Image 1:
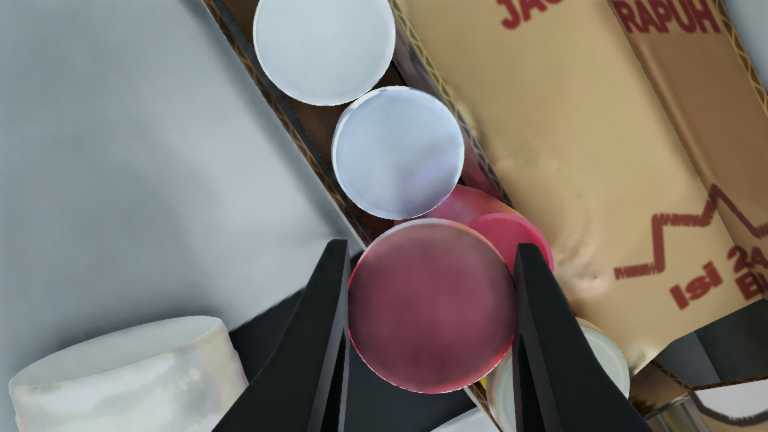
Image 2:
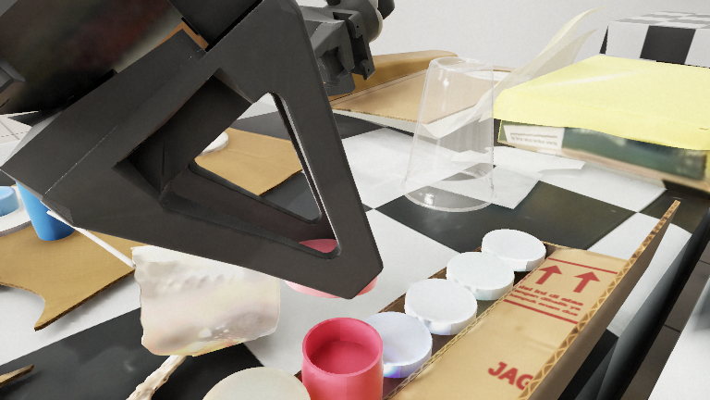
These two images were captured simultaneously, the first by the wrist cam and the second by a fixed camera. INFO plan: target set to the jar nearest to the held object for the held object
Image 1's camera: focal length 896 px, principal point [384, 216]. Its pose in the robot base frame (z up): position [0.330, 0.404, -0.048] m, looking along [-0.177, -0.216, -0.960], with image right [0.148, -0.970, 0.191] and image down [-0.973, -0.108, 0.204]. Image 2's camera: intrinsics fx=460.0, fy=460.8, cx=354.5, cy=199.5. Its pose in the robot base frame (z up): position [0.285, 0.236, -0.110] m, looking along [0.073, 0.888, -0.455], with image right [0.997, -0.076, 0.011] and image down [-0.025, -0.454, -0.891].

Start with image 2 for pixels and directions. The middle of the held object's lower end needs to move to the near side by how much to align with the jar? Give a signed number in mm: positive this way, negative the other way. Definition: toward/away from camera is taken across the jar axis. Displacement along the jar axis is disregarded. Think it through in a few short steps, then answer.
Image 2: leading end at [330, 278], jar at [342, 344]
Image 1: leading end at [431, 300], jar at [495, 273]
Let g be the gap along the axis, d the offset away from image 2's camera, and s the offset to the right in image 2
s ≈ -3.6 mm
In image 2 it looks 20.6 mm out along the axis: 0.71 g + 0.7 d + 0.01 s = 20.6
In image 1 it looks -5.7 mm out along the axis: 0.41 g - 0.79 d - 0.47 s = -5.7
Solving: g = 13.1 mm, d = 16.2 mm
So: 16.2
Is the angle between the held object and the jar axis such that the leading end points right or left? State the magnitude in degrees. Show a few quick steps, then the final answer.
Leading end at [330, 278]
10 mm back along its center line: [332, 249]
If it were straight, that would be at [330, 253]
The difference has a component of 2.2 px right
At about 3.13 px/mm, that's 2.2 / 3.13 = 0.7 mm
Its tail end leans asin(0.7 / 10) = 4° that way, so its leading end points left
So: left, 4°
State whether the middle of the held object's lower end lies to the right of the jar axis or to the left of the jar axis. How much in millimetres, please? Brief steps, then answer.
Leading end at [330, 278], jar at [342, 344]
Gap along the axis ≈ 13.1 mm
Pushed straight on, it lands at [331, 310]
Its miss has a component of 11.1 px left
Scale that way ≈ 3.09 px/mm
Offset = 11.1 / 3.09 = 3.6 mm
So: left, 3.6 mm
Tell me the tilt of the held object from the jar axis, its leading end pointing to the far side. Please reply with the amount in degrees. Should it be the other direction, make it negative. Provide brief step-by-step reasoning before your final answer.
Leading end at [330, 278]
10 mm back along its center line: [332, 249]
If it were straight, that would be at [330, 253]
The difference has a component of 4.4 px to the far side
At about 1.74 px/mm, that's 4.4 / 1.74 = 2.5 mm
Its tail end leans asin(2.5 / 10) = 14° that way, so its leading end points to the near side
So: -14
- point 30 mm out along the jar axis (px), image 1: [550, 320]
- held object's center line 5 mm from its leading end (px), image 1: [431, 305]
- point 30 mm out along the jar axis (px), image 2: [342, 264]
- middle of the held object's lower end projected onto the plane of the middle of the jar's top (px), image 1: [415, 280]
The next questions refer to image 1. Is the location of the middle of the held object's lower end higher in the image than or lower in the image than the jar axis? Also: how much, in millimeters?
lower, 0.6 mm
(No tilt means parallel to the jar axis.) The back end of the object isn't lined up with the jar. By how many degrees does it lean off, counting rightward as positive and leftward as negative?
-14°
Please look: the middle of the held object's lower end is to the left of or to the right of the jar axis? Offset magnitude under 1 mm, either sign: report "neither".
left
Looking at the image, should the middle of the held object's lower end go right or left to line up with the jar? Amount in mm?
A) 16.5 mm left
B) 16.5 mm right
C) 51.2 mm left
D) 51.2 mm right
B
